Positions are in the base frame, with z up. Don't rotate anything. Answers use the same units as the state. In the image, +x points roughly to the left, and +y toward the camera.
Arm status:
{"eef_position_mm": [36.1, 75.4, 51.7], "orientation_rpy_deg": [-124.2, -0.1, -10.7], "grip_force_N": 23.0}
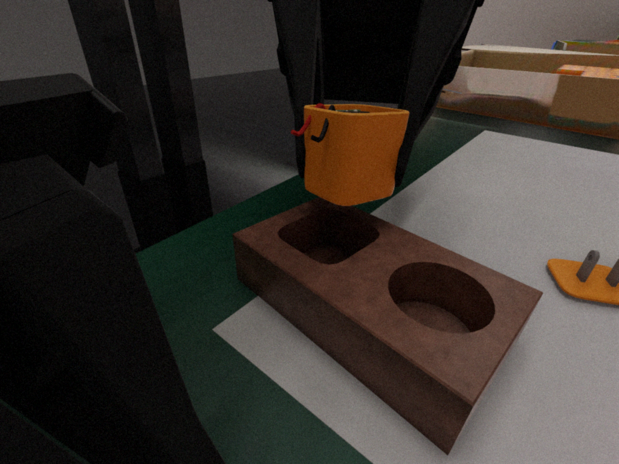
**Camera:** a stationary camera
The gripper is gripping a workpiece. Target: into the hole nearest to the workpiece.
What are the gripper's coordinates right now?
[36.1, 75.4, 51.7]

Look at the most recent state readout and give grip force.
23.0 N

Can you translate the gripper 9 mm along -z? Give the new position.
[36.1, 75.4, 42.7]
